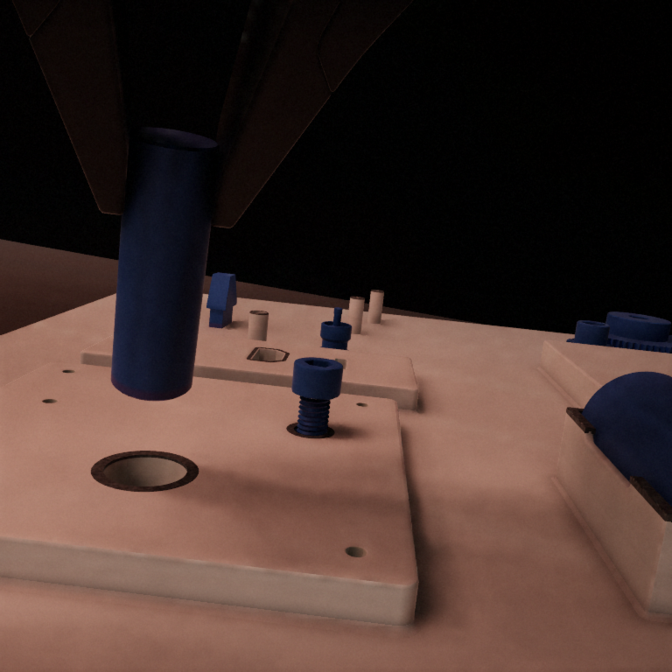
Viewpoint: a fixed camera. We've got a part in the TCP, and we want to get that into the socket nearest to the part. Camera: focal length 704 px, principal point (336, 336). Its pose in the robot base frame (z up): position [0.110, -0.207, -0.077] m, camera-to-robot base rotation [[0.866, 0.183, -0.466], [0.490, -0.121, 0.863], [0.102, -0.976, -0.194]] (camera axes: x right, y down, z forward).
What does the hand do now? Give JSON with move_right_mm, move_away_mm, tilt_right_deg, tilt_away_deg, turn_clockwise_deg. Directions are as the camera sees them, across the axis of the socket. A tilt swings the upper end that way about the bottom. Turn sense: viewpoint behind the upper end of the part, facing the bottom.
{"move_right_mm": -0.3, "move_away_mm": 2.3, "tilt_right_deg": -2, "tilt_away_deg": 13, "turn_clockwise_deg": 0}

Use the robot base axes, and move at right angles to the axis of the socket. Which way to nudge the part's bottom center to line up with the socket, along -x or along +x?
-x

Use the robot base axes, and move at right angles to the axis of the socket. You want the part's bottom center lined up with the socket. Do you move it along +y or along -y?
+y

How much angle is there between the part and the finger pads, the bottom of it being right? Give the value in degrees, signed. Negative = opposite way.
0

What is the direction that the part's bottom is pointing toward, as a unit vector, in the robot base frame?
[-0.18, 0.14, -0.97]

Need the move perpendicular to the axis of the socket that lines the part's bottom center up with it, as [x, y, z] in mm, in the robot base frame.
[-1.8, 1.5, 0.0]
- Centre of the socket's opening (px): (145, 469)
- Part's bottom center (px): (151, 382)
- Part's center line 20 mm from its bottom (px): (160, 291)
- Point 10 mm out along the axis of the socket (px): (148, 424)
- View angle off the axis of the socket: 67 degrees
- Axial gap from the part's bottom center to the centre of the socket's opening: 19.9 mm
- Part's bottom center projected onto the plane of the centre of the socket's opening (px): (147, 474)
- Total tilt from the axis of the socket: 14 degrees
